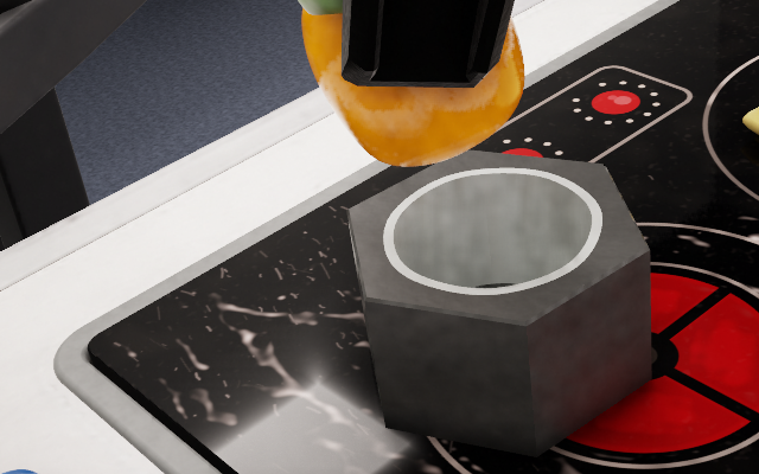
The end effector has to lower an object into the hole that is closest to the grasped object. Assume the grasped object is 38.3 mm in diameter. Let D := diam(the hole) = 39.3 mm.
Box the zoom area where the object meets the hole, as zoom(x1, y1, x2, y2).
zoom(200, 0, 660, 460)
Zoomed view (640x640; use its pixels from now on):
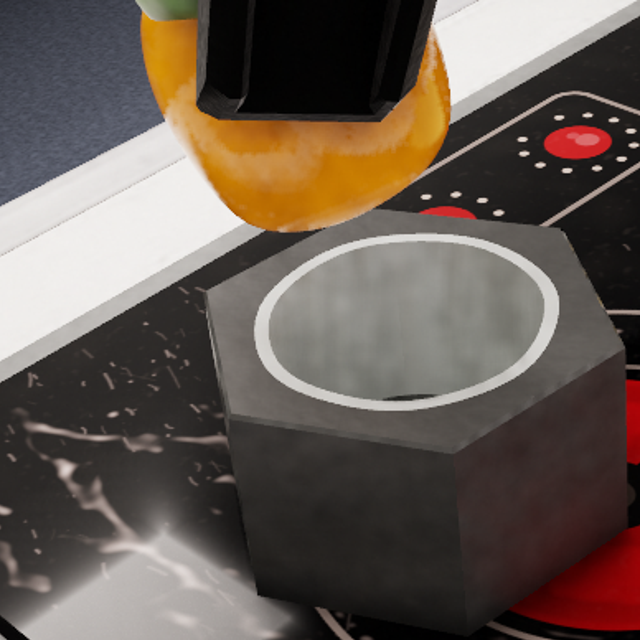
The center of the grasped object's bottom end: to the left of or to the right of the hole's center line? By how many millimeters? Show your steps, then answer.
Lower end at (345, 174), hole at (404, 315)
Gap along the axis ≈ 18.3 mm
Pushed straight in, it lands at (357, 282)
Its miss has a component of 42.8 px to the left
Scale that way ≈ 7.0 px/mm
Offset = 42.8 / 7.0 = 6.1 mm
Answer: 6.1 mm left
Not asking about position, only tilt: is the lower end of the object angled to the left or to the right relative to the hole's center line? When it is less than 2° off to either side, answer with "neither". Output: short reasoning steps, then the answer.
Lower end at (345, 174)
10 mm back along its center line: (319, 115)
If it were straight, that would be at (338, 111)
The difference has a component of 20.0 px to the left
At about 7.31 px/mm, that's 20.0 / 7.31 = 2.7 mm
Its top leans asin(2.7 / 10) = 16° that way, so its lower end points to the right
Answer: Right
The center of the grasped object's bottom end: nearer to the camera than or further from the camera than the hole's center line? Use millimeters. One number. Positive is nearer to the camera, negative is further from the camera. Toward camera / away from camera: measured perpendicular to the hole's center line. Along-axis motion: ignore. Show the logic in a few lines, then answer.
Lower end at (345, 174), hole at (404, 315)
Gap along the axis ≈ 18.3 mm
Pushed straight in, it lands at (357, 282)
Its miss has a component of 37.5 px further from the camera
Scale that way ≈ 3.9 px/mm
Offset = 37.5 / 3.9 = 9.6 mm
Answer: -9.6
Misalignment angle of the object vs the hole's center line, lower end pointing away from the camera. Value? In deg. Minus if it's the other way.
-1
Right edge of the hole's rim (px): (545, 301)
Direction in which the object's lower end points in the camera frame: [0.39, 0.77, 0.51]
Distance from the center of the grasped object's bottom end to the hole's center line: 11.4 mm
